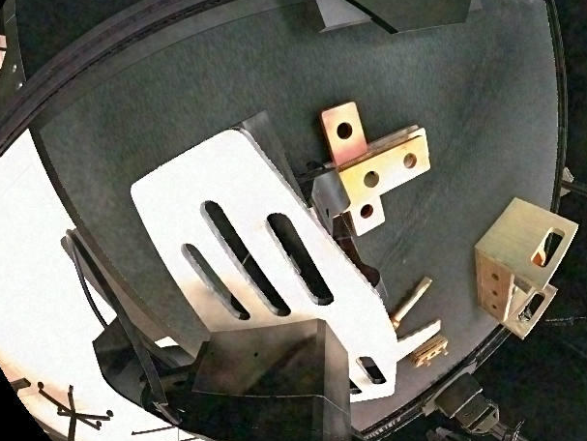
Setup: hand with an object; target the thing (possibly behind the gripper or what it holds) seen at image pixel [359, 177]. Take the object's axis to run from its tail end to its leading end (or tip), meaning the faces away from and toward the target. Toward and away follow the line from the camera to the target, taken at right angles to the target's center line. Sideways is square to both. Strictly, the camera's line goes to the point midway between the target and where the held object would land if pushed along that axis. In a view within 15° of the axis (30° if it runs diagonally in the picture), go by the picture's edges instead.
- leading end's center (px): (368, 177)
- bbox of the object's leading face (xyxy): [293, 134, 427, 226]
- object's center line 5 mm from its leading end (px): (371, 179)
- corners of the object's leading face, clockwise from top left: (293, 191), (419, 134), (427, 167), (309, 226)
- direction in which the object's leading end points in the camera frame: [-0.32, -0.27, 0.91]
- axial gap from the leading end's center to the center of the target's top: 7.2 mm
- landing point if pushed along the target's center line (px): (363, 175)

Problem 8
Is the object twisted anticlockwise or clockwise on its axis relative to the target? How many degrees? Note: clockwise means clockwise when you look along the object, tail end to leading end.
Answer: 0°

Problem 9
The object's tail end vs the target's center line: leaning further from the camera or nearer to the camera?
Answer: nearer

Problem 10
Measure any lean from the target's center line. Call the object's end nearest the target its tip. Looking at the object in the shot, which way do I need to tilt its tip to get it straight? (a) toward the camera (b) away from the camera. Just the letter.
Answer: a
